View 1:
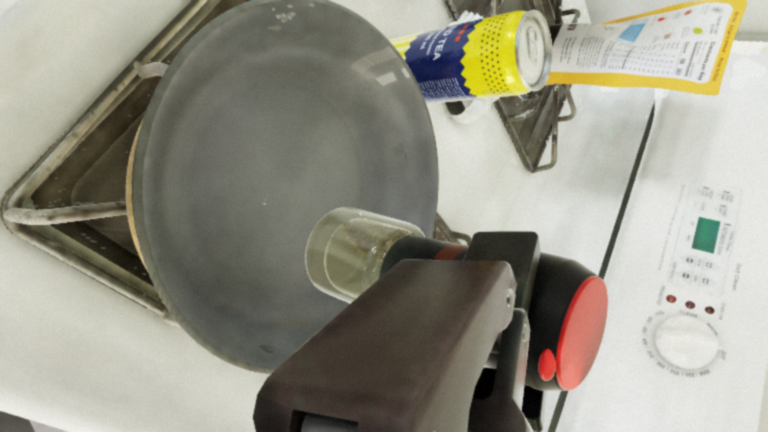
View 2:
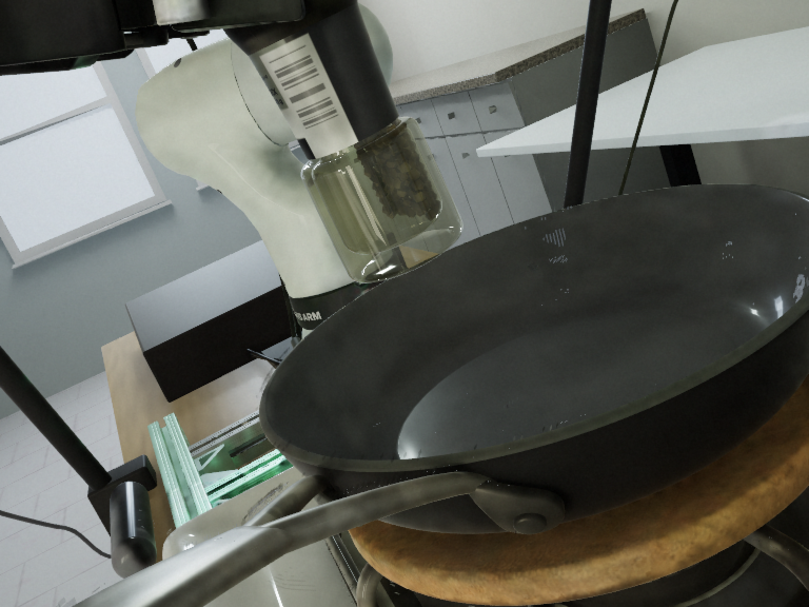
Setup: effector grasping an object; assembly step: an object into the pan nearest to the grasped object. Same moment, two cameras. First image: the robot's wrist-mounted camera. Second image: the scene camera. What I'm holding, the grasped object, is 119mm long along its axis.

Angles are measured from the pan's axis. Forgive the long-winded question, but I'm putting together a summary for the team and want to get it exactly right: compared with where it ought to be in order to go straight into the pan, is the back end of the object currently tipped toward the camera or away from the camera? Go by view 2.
Toward
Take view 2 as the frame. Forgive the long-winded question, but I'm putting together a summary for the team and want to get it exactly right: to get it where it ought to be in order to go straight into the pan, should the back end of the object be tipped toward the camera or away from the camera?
Away
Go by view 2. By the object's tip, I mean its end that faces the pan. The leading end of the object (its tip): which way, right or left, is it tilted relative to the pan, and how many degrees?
Right, 3°
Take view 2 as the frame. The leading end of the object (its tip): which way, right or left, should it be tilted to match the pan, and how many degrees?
Left, 3°
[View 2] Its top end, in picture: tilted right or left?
left
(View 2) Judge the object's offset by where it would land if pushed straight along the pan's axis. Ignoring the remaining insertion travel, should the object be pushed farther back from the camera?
Yes.
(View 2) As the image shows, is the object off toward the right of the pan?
No
